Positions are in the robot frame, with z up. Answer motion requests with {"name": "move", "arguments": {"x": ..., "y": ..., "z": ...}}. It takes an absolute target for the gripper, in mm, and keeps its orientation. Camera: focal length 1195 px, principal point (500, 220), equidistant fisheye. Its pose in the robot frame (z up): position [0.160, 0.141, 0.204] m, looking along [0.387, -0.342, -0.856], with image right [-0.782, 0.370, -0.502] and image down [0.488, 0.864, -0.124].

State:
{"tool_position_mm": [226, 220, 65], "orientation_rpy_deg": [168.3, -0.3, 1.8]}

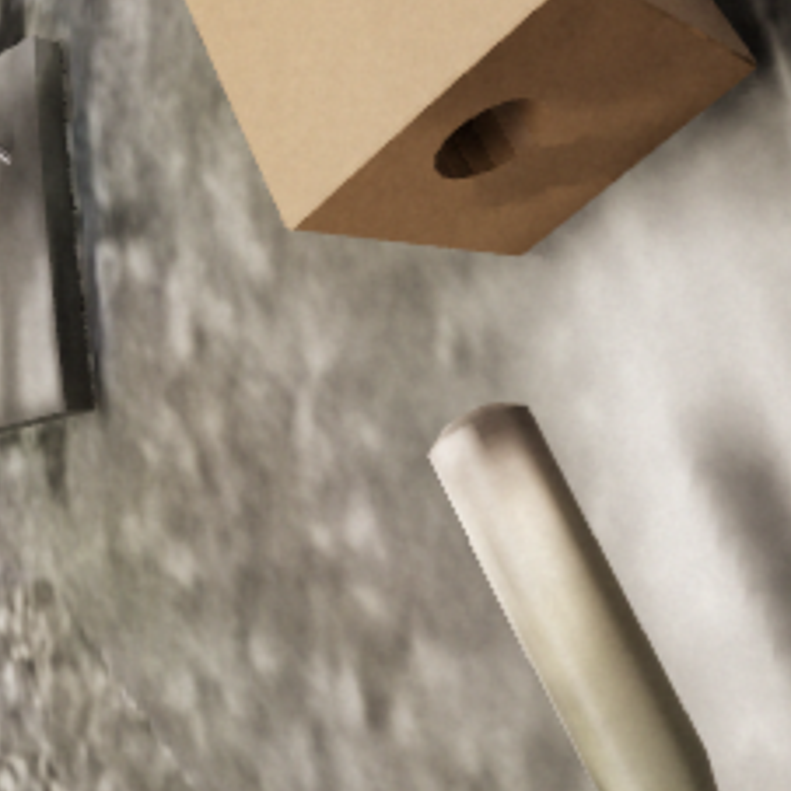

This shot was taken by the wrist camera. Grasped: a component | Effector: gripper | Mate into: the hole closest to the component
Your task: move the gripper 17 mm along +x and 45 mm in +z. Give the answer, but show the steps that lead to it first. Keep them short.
Now at [226, 220, 65]
Move by [17, 0, 45]
x: 226 + 17 = 243
y: 220 + 0 = 220
z: 65 + 45 = 110
Answer: {"name": "move", "arguments": {"x": 243, "y": 220, "z": 110}}
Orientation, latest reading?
[168.3, -0.3, 1.8]
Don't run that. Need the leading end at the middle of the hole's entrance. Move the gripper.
{"name": "move", "arguments": {"x": 209, "y": 189, "z": 63}}
